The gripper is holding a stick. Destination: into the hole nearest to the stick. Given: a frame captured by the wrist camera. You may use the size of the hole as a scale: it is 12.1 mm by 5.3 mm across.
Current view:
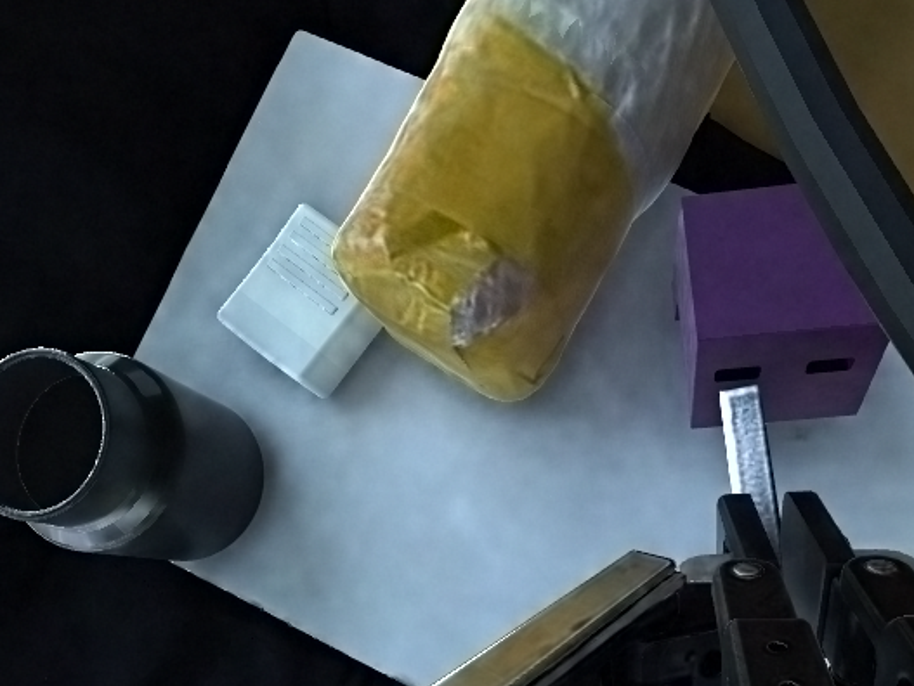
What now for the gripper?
Twist the stick 10.7° clockwise, as seen from its tail end. Then guide it straight in.

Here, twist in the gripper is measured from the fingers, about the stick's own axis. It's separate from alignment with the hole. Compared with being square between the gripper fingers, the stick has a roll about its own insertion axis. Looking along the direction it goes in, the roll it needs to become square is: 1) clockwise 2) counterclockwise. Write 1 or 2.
1

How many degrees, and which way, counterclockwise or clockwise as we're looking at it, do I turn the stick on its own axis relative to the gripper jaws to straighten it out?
12.5 degrees clockwise

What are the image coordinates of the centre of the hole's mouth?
(737, 374)

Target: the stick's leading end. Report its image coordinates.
(739, 389)

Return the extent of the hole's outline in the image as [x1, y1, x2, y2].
[713, 365, 761, 382]

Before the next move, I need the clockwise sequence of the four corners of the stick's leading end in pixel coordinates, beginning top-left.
(718, 389), (759, 381), (760, 390), (719, 398)

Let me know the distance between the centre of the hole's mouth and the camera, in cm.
20.4 cm

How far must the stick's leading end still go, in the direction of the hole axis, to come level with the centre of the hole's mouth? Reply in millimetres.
5.1 mm

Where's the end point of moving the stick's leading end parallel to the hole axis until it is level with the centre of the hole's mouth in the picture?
(737, 374)
